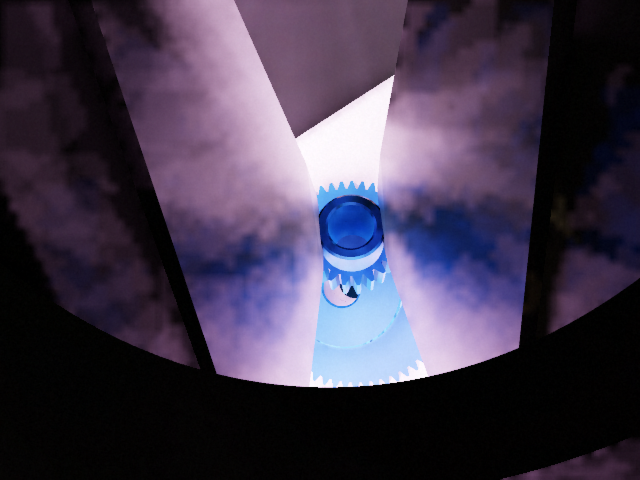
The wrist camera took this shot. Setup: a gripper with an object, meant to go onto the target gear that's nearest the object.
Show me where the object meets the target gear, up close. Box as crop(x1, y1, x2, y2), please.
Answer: crop(160, 80, 480, 400)
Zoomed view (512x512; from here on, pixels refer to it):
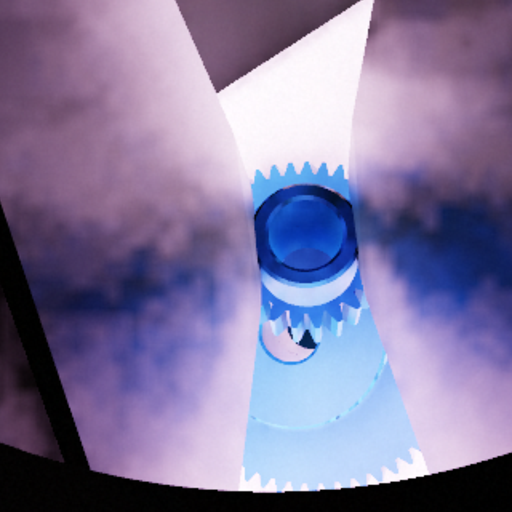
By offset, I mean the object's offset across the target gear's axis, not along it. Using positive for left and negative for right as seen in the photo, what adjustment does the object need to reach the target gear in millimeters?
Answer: +4.1 mm
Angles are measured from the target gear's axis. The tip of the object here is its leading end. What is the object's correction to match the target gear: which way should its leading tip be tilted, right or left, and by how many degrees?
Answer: Right, 9 degrees
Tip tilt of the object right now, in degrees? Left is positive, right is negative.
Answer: +9°
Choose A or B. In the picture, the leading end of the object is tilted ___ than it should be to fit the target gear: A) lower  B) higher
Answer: A
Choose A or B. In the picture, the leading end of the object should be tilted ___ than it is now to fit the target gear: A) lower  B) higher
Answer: B
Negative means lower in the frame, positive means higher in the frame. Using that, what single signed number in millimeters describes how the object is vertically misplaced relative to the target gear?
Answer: +9.6 mm
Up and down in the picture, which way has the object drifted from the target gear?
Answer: Up
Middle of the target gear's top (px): (289, 332)
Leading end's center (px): (307, 276)
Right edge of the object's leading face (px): (375, 280)
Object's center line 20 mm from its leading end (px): (305, 234)
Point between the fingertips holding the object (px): (297, 213)
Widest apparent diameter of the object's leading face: 135 px
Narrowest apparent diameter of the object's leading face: 128 px
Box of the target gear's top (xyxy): [198, 236, 387, 429]
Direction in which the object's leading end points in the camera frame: [0.09, 0.32, 0.94]
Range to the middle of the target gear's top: 12.1 cm
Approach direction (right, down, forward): [0.26, 0.02, 0.97]
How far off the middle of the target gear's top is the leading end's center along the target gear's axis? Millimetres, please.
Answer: Can't tell exactly from nearly end-on: roughly 1 to 14 mm. A side view would settle it.
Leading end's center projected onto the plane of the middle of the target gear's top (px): (313, 276)
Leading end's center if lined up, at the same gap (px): (283, 335)
